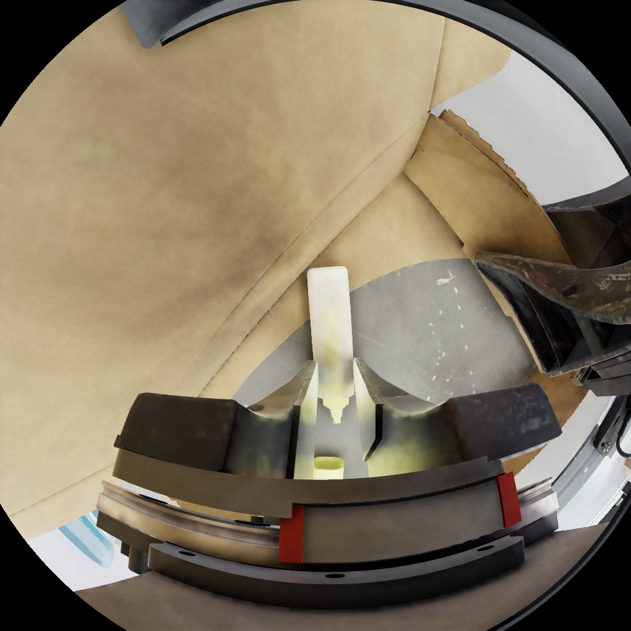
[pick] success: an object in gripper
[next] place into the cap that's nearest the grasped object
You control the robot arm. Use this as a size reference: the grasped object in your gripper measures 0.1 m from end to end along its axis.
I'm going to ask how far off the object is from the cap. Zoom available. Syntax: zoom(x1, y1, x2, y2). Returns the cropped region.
zoom(270, 370, 410, 510)
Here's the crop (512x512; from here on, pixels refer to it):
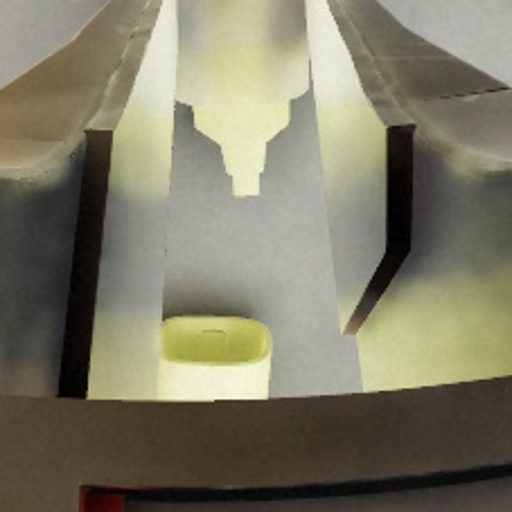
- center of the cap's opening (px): (212, 340)
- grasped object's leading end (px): (246, 193)
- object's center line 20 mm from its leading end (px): (241, 99)
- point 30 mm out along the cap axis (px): (216, 224)
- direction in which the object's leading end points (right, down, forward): [0.08, 0.98, 0.16]
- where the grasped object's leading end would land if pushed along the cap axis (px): (238, 340)
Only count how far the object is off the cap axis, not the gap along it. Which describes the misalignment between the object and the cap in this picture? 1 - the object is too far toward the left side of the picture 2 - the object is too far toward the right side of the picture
2
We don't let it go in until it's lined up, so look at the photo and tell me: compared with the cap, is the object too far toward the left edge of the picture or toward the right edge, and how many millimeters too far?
Toward the right edge, 5.3 mm
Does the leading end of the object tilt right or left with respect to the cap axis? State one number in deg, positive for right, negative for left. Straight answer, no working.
5
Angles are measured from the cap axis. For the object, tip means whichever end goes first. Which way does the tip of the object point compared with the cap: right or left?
Right
